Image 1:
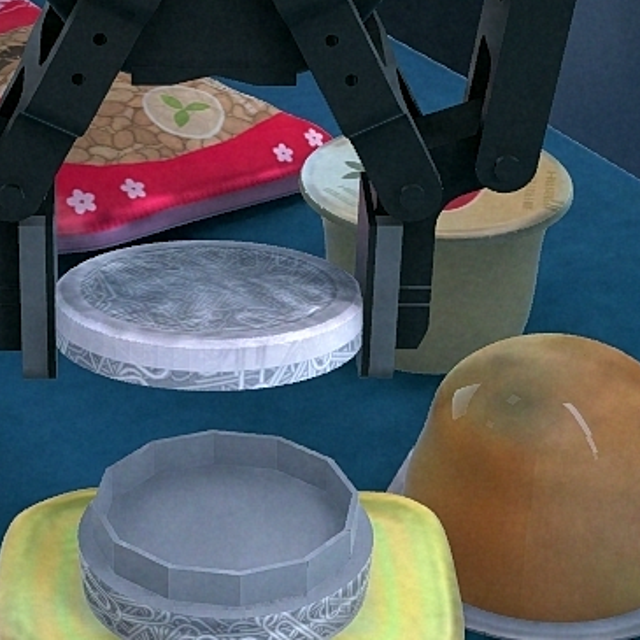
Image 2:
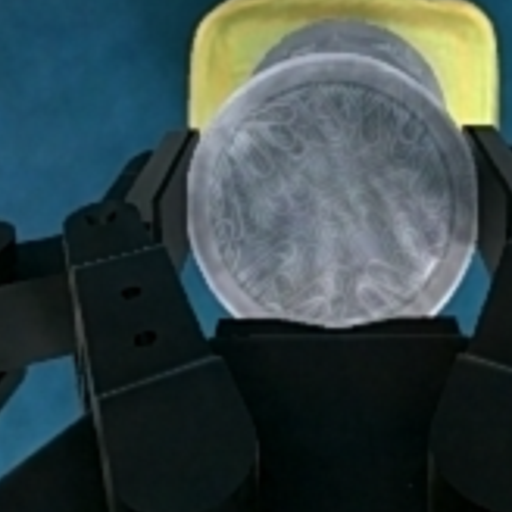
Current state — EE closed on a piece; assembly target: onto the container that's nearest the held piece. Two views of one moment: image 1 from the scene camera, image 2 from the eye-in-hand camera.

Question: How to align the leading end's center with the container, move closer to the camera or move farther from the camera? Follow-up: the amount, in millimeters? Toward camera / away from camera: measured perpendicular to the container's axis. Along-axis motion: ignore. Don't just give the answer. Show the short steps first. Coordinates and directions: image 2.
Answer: Image 2: leading end at (331, 190), container at (344, 132)
Image 1: leading end at (208, 333), container at (226, 499)
Let g be the gap along the axis, d the offset away from image 2's camera, and s the offset to the right in image 2
s ≈ -4.0 mm
In image 2 it looks 12.4 mm out along the axis: 0.32 g + 0.95 d + 0.03 s = 12.4
In image 1 it looks 33.3 mm out along the axis: 0.84 g - 0.54 d + 0.04 s = 33.3
Solving: g = 39.7 mm, d = -0.2 mm
Answer: farther, 0.2 mm
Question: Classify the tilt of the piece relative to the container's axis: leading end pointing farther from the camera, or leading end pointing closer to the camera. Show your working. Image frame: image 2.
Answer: Leading end at (331, 190)
10 mm back along its center line: (332, 204)
If it were straight, that would be at (332, 211)
The difference has a component of 6.8 px closer to the camera
At about 4.62 px/mm, that's 6.8 / 4.62 = 1.5 mm
Its tail end leans asin(1.5 / 10) = 9° that way, so its leading end points farther from the camera
Answer: farther
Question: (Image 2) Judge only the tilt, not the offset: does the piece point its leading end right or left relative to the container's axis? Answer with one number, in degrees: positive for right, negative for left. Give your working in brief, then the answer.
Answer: Leading end at (331, 190)
10 mm back along its center line: (332, 204)
If it were straight, that would be at (332, 211)
The difference has a component of 0.5 px right
At about 4.77 px/mm, that's 0.5 / 4.77 = 0.1 mm
Its tail end leans asin(0.1 / 10) = 1° that way, so its leading end points left
Answer: -1
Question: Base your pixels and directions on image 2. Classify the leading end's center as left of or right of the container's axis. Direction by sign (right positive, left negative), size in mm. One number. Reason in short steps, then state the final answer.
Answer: Leading end at (331, 190), container at (344, 132)
Gap along the axis ≈ 39.5 mm
Pushed straight on, it lands at (330, 132)
Its miss has a component of 14.1 px left
Scale that way ≈ 3.49 px/mm
Offset = 14.1 / 3.49 = 4.0 mm
Answer: -4.0
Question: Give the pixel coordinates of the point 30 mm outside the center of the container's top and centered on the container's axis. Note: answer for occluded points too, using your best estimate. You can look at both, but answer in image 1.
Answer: (228, 374)
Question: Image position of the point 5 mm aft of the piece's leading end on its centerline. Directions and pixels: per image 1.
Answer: (209, 310)
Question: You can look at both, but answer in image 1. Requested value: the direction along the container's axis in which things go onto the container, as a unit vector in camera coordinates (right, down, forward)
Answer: [-0.03, 0.88, 0.47]
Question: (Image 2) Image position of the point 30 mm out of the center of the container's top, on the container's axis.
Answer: (348, 174)
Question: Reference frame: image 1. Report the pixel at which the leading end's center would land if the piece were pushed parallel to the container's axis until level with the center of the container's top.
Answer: (207, 498)
